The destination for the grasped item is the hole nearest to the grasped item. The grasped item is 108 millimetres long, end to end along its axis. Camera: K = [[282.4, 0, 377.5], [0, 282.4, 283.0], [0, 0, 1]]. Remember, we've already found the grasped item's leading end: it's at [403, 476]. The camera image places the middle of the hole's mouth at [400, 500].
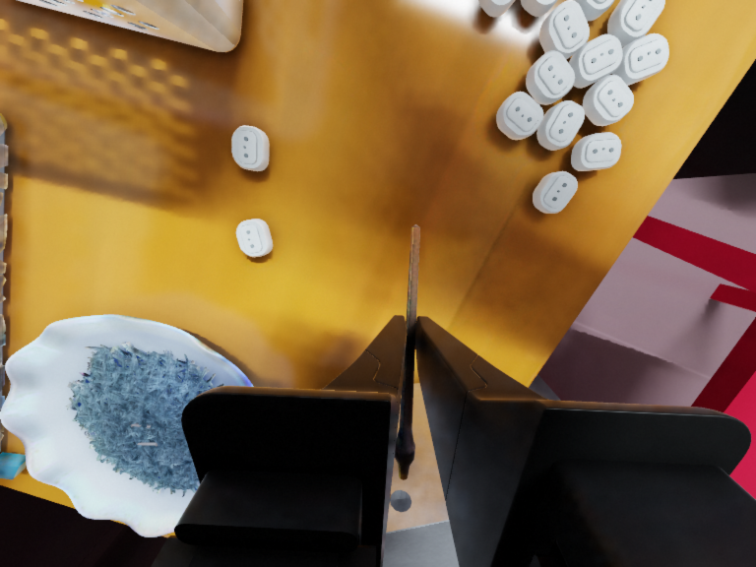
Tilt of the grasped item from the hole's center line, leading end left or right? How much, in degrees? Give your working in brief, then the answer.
Leading end at [403, 476]
50 mm back along its center line: [408, 371]
If it were straight, that would be at [410, 376]
The difference has a component of 2.5 px left
At about 2.57 px/mm, that's 2.5 / 2.57 = 1.0 mm
Its rear end leans asin(1.0 / 50) = 1° that way, so its leading end points right
Final answer: 1° right
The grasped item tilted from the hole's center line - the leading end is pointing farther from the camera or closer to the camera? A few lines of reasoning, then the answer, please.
If it were straight, the grasped item would be seen about 40° from end-on
It's seen about 44° from end-on
Its rear end leans 44 - 40 = 4° farther from the camera, so its leading end points closer to the camera
Final answer: closer
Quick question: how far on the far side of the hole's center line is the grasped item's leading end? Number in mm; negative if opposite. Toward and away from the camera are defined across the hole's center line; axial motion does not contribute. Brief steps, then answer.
Leading end at [403, 476], hole at [400, 500]
Gap along the axis ≈ 11.5 mm
Pushed straight in, it lands at [401, 495]
Its miss has a component of 5.0 px farther from the camera
Scale that way ≈ 2.24 px/mm
Offset = 5.0 / 2.24 = 2.2 mm
Final answer: 2.2
